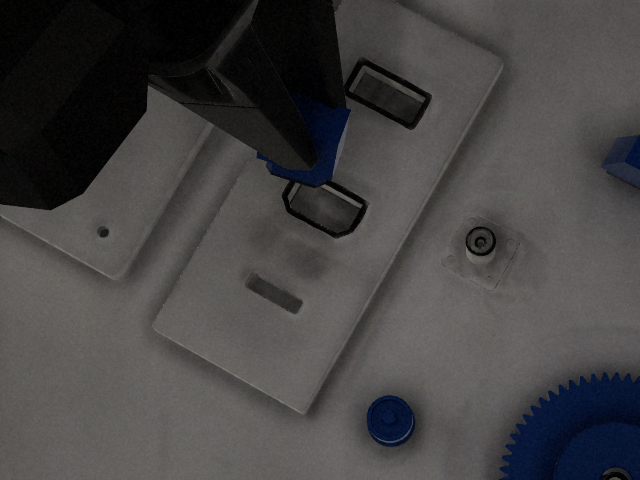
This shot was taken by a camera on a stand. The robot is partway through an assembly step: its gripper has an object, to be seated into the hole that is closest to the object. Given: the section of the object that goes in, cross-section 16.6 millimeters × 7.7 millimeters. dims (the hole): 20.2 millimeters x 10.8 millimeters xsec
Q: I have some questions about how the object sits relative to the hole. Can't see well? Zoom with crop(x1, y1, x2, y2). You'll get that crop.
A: crop(250, 110, 430, 290)
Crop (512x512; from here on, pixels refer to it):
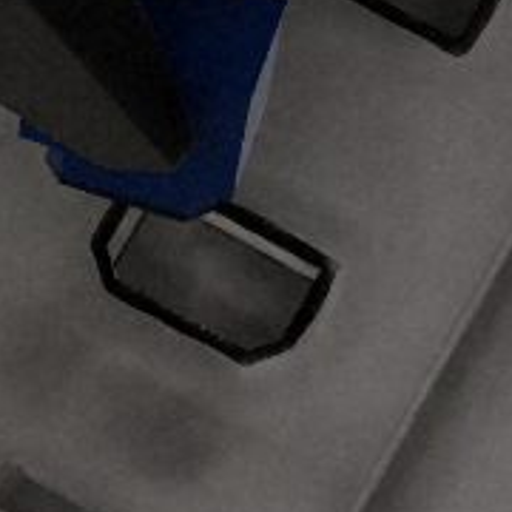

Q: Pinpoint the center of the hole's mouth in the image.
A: (207, 267)

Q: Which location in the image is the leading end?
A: (133, 171)

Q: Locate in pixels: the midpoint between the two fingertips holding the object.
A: (186, 93)

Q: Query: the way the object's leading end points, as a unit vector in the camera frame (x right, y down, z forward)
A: [-0.10, 0.51, 0.86]

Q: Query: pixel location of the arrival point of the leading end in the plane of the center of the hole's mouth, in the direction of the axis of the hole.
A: (155, 230)

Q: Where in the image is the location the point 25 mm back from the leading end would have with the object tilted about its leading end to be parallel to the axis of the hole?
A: (110, 110)

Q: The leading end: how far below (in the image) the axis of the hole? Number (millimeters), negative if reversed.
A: -4

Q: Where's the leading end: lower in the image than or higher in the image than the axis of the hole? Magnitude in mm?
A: Higher, 4 mm

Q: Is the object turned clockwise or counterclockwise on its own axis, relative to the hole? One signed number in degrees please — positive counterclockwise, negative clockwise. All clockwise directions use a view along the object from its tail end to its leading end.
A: 13

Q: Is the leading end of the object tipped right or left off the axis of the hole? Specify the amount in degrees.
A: Left, 10°

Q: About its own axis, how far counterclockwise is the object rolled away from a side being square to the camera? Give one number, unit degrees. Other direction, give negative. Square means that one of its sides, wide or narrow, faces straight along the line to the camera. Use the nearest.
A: -9

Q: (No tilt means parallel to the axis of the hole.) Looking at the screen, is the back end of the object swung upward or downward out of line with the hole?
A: upward
